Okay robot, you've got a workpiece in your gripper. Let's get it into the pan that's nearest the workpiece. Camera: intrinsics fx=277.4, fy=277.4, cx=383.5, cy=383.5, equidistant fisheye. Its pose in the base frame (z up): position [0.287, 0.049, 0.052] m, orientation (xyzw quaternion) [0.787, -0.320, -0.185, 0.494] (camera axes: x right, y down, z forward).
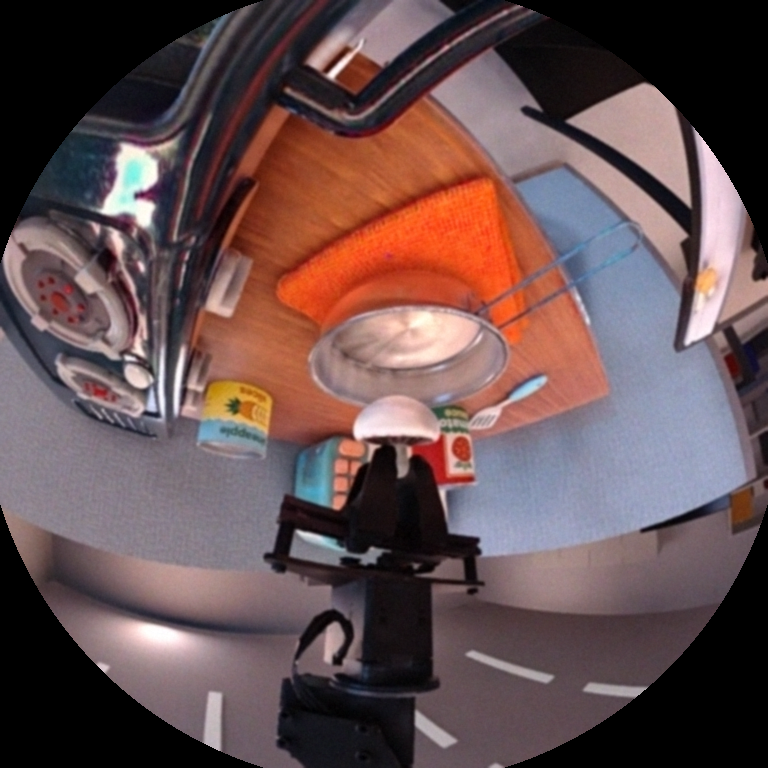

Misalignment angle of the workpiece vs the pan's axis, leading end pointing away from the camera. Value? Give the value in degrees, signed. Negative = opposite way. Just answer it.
-7
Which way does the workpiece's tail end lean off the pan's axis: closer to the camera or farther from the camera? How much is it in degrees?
7 degrees farther
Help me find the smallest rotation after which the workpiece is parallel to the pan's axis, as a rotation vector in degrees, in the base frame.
[-3, 6, 0]
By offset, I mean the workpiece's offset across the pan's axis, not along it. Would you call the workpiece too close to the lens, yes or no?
No
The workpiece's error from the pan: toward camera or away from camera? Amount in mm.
Away from camera, 16.2 mm.
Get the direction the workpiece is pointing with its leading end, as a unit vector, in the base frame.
[0.11, 0.06, -0.99]
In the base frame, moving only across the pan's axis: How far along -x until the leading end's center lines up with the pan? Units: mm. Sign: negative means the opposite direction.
-15.1
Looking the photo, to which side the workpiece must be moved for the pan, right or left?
Right
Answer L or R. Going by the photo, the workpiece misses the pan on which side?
L
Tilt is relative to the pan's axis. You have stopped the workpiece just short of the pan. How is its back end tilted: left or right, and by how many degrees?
Left, 3°
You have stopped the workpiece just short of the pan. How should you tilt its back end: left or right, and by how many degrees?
Right, 3°
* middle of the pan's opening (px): x=408, y=374
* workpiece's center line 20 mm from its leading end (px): x=396, y=433
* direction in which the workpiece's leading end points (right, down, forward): [0.02, -0.94, 0.33]
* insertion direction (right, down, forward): [-0.02, -0.90, 0.44]
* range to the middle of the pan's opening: 13.8 cm
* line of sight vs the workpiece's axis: 73 degrees
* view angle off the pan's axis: 62 degrees
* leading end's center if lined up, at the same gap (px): x=408, y=383
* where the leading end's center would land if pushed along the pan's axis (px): x=396, y=389
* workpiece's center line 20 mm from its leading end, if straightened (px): x=398, y=432
